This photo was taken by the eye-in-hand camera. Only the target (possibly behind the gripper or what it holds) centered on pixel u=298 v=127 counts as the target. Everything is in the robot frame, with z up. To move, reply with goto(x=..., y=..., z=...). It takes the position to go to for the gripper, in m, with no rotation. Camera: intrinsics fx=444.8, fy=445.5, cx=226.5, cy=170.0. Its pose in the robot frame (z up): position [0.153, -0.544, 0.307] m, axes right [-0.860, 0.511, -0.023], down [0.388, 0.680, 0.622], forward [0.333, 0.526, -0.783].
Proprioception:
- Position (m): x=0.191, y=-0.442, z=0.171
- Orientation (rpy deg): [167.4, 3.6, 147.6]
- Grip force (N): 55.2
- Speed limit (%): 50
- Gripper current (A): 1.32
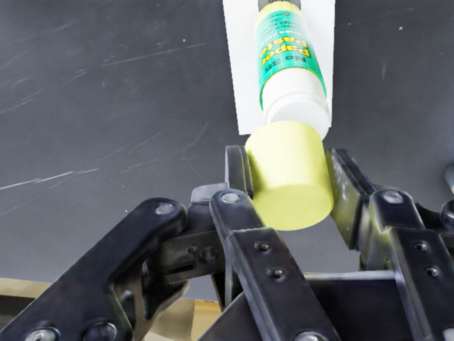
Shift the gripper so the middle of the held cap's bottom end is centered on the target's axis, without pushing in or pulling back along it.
goto(x=0.183, y=-0.443, z=0.171)
